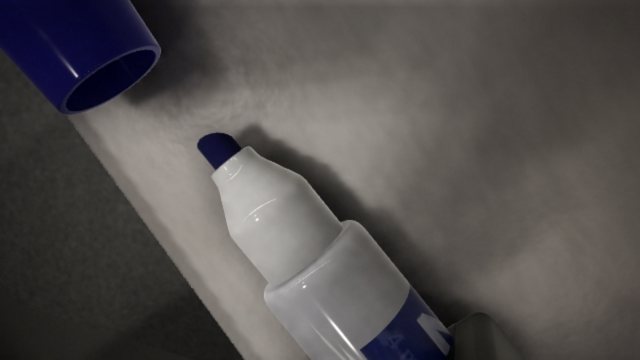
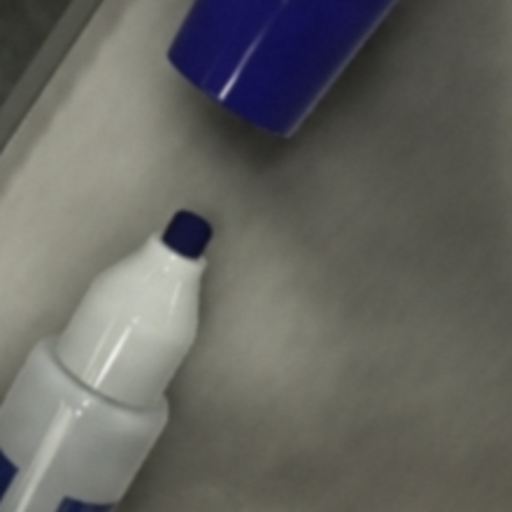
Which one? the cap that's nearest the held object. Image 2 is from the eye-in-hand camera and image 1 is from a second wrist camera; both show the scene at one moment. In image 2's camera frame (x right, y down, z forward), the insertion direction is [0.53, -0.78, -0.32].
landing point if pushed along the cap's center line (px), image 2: (265, 114)
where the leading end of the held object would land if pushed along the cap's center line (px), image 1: (145, 58)
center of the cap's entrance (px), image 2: (228, 94)
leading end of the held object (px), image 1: (204, 136)

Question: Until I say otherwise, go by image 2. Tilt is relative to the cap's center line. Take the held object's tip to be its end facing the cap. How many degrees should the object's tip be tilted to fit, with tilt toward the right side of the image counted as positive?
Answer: 3°
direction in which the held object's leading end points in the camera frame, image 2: [0.49, -0.82, -0.30]
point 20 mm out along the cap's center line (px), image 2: (127, 249)

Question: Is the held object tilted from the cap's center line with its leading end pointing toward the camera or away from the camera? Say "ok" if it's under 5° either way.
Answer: ok
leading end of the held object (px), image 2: (199, 213)
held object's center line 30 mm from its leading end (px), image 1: (341, 304)
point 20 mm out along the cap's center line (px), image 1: (205, 200)
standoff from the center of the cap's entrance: 12.9 mm
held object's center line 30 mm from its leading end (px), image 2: (71, 434)

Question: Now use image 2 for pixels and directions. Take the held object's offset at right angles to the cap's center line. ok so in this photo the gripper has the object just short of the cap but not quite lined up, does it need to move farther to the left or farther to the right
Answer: farther to the left

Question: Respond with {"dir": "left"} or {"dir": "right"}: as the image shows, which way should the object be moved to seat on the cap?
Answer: {"dir": "left"}
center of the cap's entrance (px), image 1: (112, 81)

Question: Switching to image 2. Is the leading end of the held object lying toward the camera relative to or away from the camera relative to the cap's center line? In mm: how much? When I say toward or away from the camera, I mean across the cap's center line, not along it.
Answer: away, 2.8 mm
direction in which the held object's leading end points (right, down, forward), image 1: [-0.63, -0.78, -0.06]
